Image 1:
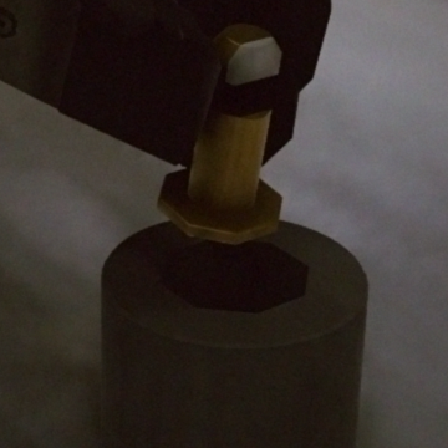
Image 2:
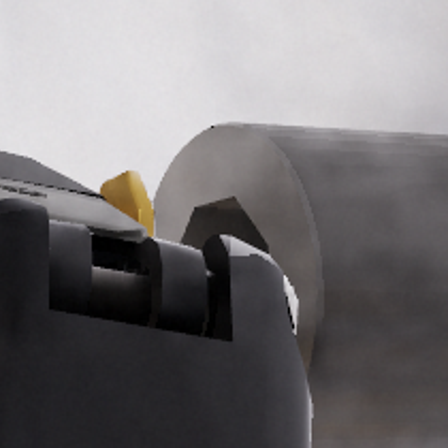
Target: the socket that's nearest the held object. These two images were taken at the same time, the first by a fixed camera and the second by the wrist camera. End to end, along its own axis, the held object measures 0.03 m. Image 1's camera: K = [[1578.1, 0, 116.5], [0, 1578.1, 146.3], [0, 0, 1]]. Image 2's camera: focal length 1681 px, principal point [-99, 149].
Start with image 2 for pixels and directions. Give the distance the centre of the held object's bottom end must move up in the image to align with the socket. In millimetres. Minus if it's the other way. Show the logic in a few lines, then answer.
Leading end at [127, 253], socket at [218, 294]
Gap along the axis ≈ 13.3 mm
Pushed straight in, it lands at [227, 256]
Its miss has a component of 39.0 px up in the image
Scale that way ≈ 8.42 px/mm
Offset = 39.0 / 8.42 = 4.6 mm
So: -4.6
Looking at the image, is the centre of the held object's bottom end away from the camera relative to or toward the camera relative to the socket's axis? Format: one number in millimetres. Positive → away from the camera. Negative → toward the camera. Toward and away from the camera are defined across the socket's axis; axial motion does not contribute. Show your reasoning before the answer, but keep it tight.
Image 2: leading end at [127, 253], socket at [218, 294]
Image 1: leading end at [219, 209], socket at [234, 273]
Let g be the gap along the axis, d the offset away from image 2's camera, and s the offset downward in image 2
s ≈ -4.6 mm
In image 2 it looks 10.4 mm out along the axis: 0.86 g + 0.51 d + 0.01 s = 10.4
In image 1 it looks -2.7 mm across the axis (right is positive): 0.98 d + 0.2 s = -2.7
Solving: g = 13.2 mm, d = -1.8 mm
So: -1.8
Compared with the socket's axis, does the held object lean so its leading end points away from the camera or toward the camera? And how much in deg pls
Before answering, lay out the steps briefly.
Leading end at [127, 253]
10 mm back along its center line: [45, 243]
If it were straight, that would be at [48, 251]
The difference has a component of 4.9 px away from the camera
At about 3.75 px/mm, that's 4.9 / 3.75 = 1.3 mm
Its tail end leans asin(1.3 / 10) = 7° that way, so its leading end points toward the camera
So: Toward, 7 degrees
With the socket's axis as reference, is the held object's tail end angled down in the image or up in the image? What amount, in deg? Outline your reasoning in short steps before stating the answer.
Leading end at [127, 253]
10 mm back along its center line: [45, 243]
If it were straight, that would be at [48, 251]
The difference has a component of 7.7 px up in the image
At about 8.77 px/mm, that's 7.7 / 8.77 = 0.9 mm
Its tail end leans asin(0.9 / 10) = 5° that way, so its leading end points down in the image
So: Up, 5 degrees
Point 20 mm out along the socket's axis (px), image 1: [239, 157]
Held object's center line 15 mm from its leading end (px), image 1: [233, 123]
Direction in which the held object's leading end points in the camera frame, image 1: [-0.11, 0.85, 0.52]
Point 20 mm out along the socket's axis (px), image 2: [67, 292]
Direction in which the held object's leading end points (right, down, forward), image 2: [0.97, 0.12, 0.21]
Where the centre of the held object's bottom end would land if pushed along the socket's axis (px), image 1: [216, 286]
